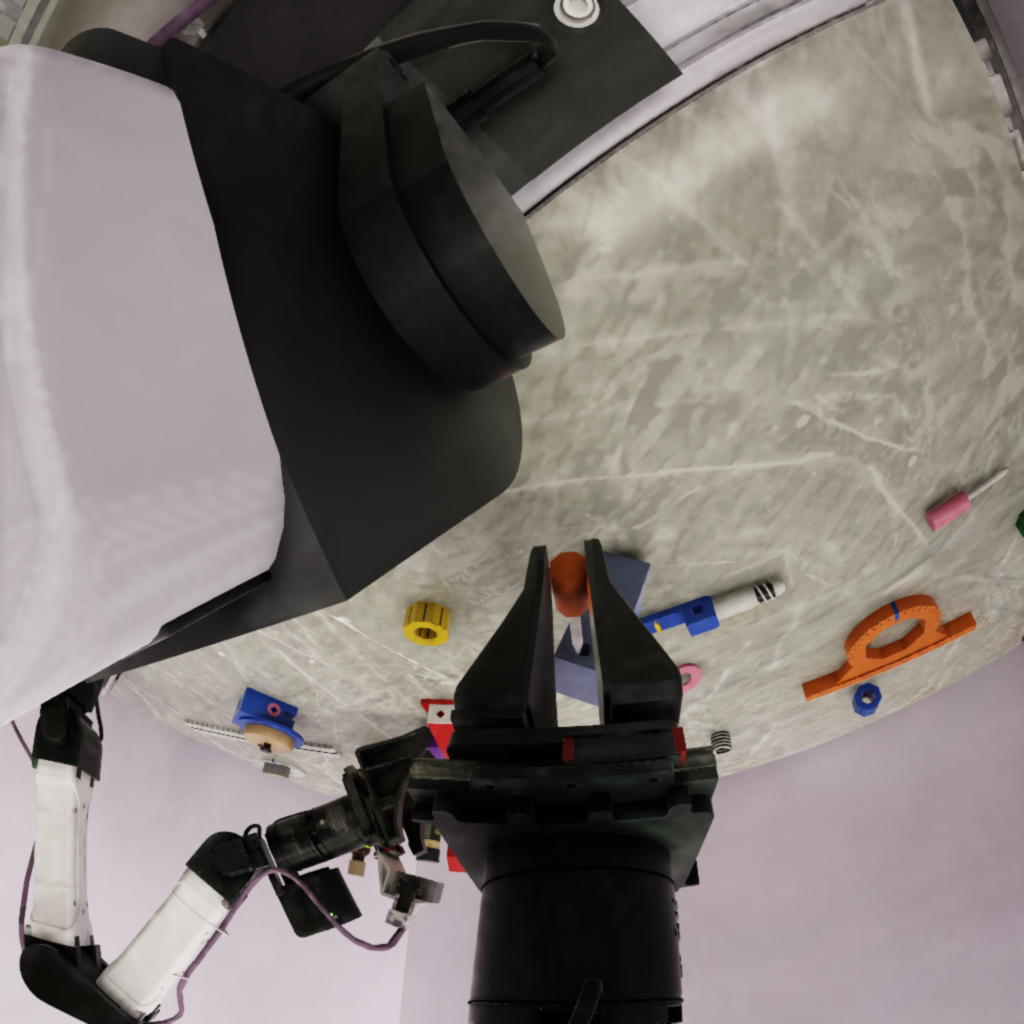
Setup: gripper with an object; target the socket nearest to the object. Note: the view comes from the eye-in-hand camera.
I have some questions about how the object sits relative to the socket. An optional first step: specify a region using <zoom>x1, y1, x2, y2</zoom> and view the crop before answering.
<zoom>540, 610, 640, 710</zoom>
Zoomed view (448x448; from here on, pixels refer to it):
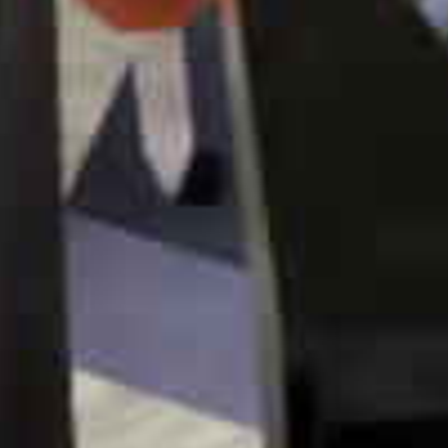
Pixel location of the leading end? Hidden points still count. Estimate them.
(172, 187)
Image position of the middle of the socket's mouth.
(199, 178)
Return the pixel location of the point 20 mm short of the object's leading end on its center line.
(163, 105)
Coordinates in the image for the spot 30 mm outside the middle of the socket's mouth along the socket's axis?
(209, 29)
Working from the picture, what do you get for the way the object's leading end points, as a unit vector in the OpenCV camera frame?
[0.16, 0.65, 0.74]
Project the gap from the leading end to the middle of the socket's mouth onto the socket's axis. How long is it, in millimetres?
3.4 mm
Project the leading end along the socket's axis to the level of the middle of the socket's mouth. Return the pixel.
(171, 203)
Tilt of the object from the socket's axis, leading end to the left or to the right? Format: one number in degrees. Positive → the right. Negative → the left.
4
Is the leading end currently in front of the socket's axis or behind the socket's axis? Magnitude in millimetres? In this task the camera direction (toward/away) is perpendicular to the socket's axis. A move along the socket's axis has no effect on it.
In front, 3.4 mm
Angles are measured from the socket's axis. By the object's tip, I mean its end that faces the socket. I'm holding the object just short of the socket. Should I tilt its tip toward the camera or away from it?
Toward the camera.
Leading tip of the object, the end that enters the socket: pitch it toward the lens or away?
Toward the lens
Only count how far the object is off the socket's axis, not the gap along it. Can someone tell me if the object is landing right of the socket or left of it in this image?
It's landing left of it.
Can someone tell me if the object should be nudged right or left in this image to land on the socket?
It should be nudged right.
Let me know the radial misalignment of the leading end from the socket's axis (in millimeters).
4.4 mm
